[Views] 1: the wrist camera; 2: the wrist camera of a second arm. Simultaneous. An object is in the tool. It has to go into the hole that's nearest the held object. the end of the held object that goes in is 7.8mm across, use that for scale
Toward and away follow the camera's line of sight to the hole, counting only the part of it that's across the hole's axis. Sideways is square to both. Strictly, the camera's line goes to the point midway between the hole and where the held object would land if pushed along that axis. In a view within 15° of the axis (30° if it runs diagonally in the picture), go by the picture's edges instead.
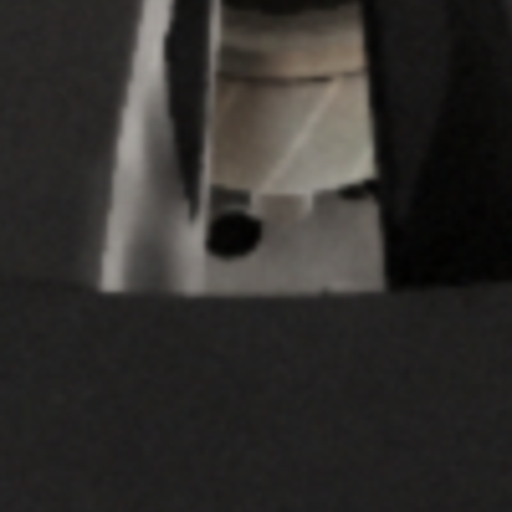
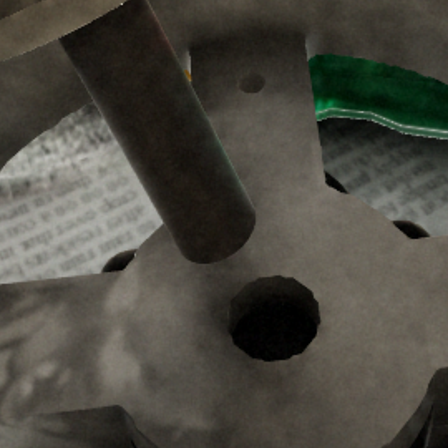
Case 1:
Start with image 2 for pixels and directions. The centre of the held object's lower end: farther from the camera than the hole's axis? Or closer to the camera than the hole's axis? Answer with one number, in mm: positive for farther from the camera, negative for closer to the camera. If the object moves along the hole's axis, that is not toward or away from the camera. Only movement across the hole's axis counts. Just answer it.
6.8

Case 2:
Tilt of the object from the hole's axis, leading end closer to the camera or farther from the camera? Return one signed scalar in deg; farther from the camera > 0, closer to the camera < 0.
-7

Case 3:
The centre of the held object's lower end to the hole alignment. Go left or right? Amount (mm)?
Right, 4.4 mm

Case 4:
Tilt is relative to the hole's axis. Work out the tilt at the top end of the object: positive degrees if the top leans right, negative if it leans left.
-16°

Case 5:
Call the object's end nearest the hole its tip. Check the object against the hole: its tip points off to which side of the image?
Right
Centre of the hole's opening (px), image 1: [230, 231]
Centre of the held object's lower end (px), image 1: [281, 200]
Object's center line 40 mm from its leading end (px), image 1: [282, 37]
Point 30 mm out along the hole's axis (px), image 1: [181, 179]
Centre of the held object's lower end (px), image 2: [216, 227]
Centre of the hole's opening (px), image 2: [273, 317]
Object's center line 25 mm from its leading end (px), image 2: [109, 30]
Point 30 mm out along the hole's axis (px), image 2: [255, 89]
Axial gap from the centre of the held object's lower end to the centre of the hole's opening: 4.5 mm
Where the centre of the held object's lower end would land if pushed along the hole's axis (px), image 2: [219, 257]
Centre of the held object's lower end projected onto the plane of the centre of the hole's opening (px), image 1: [287, 207]

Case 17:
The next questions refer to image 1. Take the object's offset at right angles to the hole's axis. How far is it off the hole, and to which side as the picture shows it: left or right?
7.9 mm to the right

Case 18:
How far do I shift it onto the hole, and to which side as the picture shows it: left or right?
7.9 mm to the left
